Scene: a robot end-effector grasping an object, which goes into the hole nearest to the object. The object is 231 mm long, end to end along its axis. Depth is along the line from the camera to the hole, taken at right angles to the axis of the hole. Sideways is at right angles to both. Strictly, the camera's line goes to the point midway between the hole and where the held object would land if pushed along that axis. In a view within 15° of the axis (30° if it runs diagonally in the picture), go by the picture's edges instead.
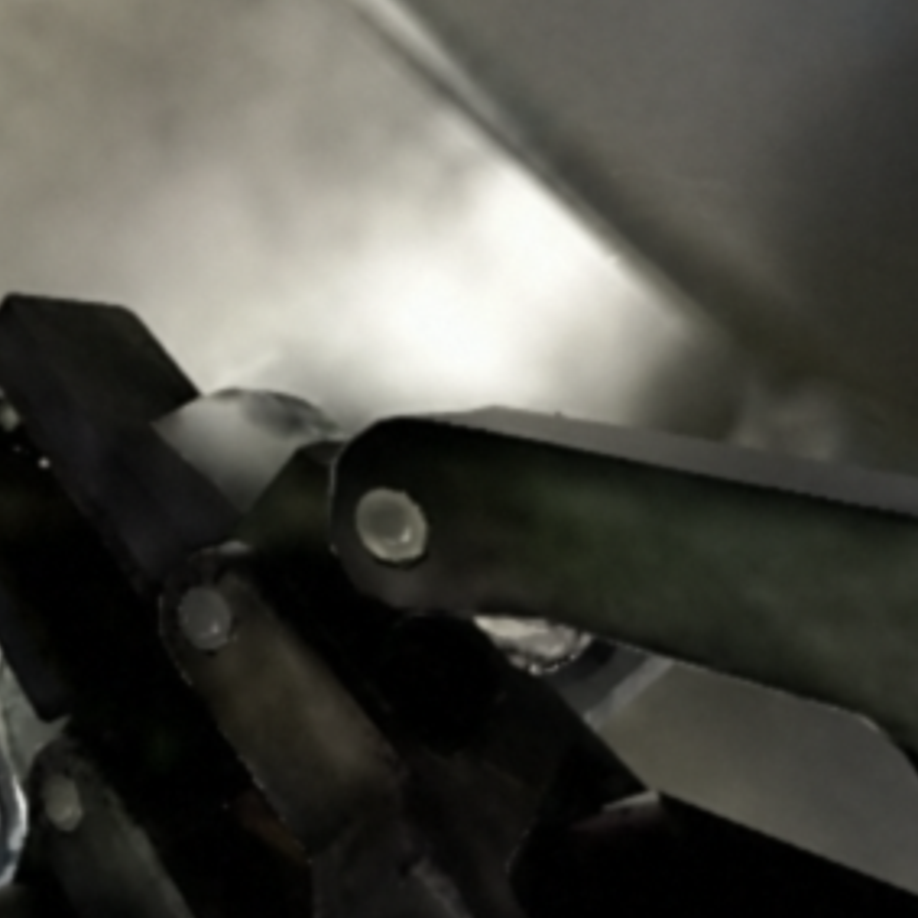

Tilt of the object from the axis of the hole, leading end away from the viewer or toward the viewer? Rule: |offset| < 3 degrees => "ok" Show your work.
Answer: Leading end at (570, 639)
10 mm back along its center line: (539, 626)
If it were straight, that would be at (552, 644)
The difference has a component of 8.2 px away from the viewer
At about 5.04 px/mm, that's 8.2 / 5.04 = 1.6 mm
Its back end leans asin(1.6 / 10) = 9° that way, so its leading end points toward the viewer
Answer: toward

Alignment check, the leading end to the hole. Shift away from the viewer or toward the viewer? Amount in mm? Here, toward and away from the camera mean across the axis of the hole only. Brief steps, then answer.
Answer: Leading end at (570, 639), hole at (578, 640)
Gap along the axis ≈ 12.2 mm
Pushed straight in, it lands at (589, 634)
Its miss has a component of 13.2 px toward the viewer
Scale that way ≈ 4.62 px/mm
Offset = 13.2 / 4.62 = 2.9 mm
Answer: 2.9 mm away

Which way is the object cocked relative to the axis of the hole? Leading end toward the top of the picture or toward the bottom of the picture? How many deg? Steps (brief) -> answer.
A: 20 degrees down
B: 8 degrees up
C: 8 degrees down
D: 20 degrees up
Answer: Leading end at (570, 639)
10 mm back along its center line: (539, 626)
If it were straight, that would be at (552, 644)
The difference has a component of 20.6 px toward the top of the picture
At about 5.89 px/mm, that's 20.6 / 5.89 = 3.5 mm
Its back end leans asin(3.5 / 10) = 20° that way, so its leading end points toward the bottom of the picture
Answer: A

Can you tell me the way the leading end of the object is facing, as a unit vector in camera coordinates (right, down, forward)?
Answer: [0.73, 0.46, 0.51]
